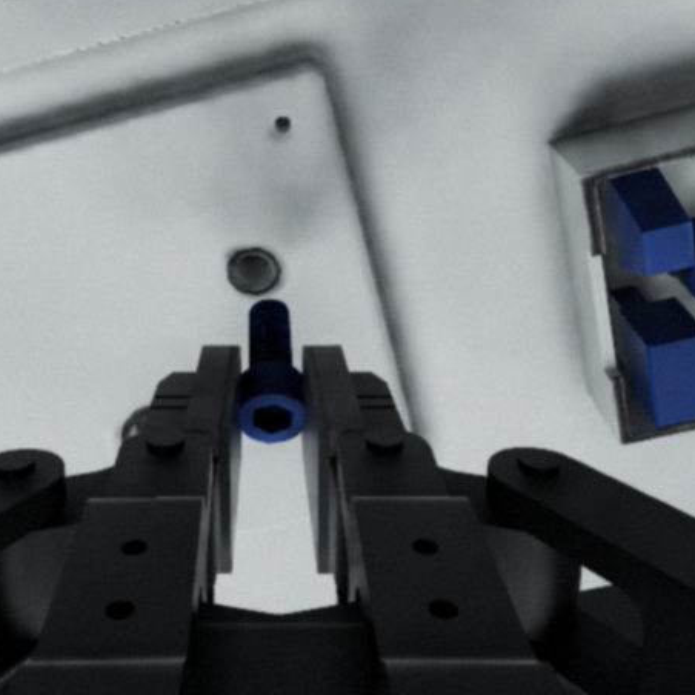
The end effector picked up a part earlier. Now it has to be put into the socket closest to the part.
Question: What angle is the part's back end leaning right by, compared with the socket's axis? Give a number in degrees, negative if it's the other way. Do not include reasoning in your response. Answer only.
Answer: +1
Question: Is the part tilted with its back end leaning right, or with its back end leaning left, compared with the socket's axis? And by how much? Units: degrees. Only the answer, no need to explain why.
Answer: right, 1°
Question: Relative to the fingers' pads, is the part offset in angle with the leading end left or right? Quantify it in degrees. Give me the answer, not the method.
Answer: left, 1°
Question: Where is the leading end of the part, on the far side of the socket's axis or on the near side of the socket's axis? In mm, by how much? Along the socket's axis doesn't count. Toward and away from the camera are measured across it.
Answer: far side, 1.6 mm
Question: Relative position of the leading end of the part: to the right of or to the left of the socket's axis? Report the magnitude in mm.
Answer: right, 3.3 mm
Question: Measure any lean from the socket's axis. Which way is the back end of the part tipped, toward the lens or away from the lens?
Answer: Away from the lens
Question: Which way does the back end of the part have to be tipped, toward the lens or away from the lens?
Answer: Toward the lens
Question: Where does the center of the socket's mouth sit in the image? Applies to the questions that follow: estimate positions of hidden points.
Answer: (253, 271)
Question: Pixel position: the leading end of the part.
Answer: (269, 312)
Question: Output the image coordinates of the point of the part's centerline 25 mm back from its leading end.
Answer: (272, 406)
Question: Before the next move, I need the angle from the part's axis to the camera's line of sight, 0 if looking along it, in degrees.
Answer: 41°
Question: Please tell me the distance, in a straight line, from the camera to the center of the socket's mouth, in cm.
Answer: 18.6 cm
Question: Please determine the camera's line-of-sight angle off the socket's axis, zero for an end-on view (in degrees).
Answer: 27°
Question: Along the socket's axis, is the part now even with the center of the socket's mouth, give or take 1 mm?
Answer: no
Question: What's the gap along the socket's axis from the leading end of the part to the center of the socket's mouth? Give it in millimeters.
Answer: 14.9 mm
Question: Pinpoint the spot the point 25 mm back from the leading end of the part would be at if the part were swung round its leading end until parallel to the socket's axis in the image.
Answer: (269, 383)
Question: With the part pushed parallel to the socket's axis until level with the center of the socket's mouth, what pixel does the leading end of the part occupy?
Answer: (268, 278)
